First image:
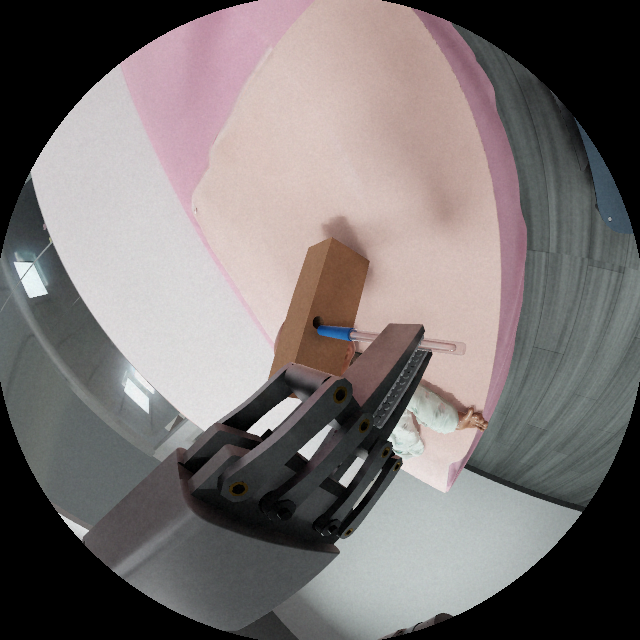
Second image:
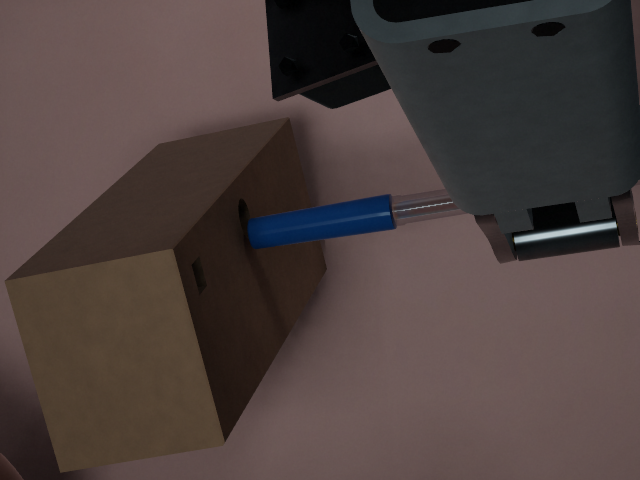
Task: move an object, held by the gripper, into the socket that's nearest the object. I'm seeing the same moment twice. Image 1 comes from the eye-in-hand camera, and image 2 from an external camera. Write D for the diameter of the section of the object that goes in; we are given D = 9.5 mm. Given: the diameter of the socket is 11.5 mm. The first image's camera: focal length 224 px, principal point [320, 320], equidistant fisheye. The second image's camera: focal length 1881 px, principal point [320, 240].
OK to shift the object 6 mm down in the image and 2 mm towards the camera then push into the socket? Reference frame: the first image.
Not yet. That move goes the wrong way. Shift the object 6 mm up in the image and 2 mm towards the camera. Then slide it straight in.
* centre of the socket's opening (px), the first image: [318, 322]
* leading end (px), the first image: [320, 330]
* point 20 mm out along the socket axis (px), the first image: [331, 323]
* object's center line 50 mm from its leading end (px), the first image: [361, 335]
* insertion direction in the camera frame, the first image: [-0.53, -0.04, 0.84]
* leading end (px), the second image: [250, 234]
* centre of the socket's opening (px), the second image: [245, 218]
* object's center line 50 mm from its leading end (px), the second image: [425, 206]
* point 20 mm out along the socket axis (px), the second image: [312, 205]
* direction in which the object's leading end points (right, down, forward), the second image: [-0.96, 0.15, 0.22]
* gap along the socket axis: 2 mm
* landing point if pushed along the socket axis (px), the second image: [243, 235]
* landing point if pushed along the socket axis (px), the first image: [319, 329]

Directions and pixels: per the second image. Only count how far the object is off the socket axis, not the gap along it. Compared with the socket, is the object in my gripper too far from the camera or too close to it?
It's too close to the camera.
